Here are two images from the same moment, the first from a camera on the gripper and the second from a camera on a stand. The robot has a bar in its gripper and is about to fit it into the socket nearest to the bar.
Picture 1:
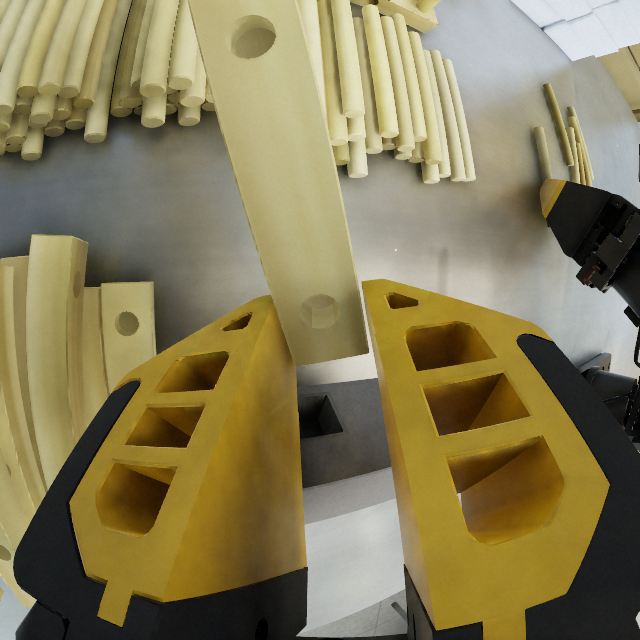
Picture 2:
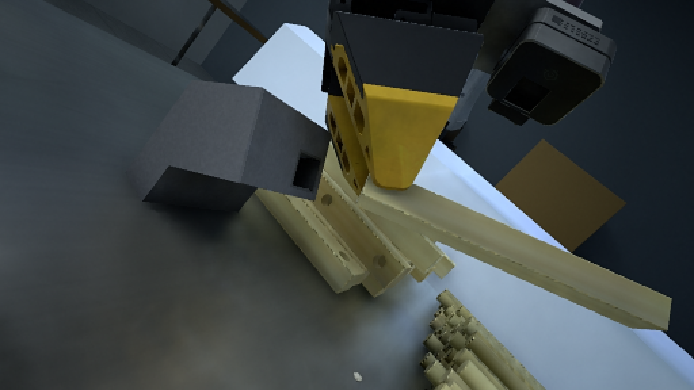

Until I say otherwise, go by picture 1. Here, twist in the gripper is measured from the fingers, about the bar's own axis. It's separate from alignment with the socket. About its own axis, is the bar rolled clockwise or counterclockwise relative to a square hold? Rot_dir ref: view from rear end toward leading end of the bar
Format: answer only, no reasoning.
Counterclockwise
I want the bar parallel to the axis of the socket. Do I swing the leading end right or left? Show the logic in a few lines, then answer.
Leading end at (330, 343)
50 mm back along its center line: (276, 126)
If it were straight, that would be at (400, 130)
The difference has a component of 118.2 px left
At about 5.52 px/mm, that's 118.2 / 5.52 = 21.4 mm
Its rear end leans asin(21.4 / 50) = 25° that way, so its leading end points right
=> Left
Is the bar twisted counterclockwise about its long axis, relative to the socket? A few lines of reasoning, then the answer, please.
Across its leading end, its midline runs from (296, 349) to (365, 336)
Matched to the socket, that would run from (297, 356) to (362, 330)
So it's rolled about 18° clockwise
=> No
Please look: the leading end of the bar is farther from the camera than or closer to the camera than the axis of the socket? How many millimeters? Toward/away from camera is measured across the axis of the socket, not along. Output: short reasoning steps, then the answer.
Picture 1: leading end at (330, 343), socket at (307, 416)
Picture 2: leading end at (364, 185), socket at (307, 172)
Let g be the gap along the axis, d the offset away from picture 1's camera, and s the offset to the right in picture 1
s ≈ -0.6 mm
In picture 1 it looks 18.4 mm out along the axis: 0.63 g + 0.78 d = 18.4
In picture 2 it looks 25.0 mm out along the axis: 0.86 g - 0.32 d - 0.41 s = 25.0
Solving: g = 28.9 mm, d = 0.3 mm
=> 0.3 mm farther
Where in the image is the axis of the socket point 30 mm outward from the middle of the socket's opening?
(334, 341)
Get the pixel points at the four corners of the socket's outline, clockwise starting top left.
(271, 400), (326, 394), (343, 431), (284, 441)
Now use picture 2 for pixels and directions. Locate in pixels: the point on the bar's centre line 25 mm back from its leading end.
(417, 209)
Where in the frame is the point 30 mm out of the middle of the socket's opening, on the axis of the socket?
(366, 184)
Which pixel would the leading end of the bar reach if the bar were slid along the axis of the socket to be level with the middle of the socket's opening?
(307, 173)
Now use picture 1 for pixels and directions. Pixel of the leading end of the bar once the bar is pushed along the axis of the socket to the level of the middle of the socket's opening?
(305, 415)
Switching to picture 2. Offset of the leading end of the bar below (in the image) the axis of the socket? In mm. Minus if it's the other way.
0.6
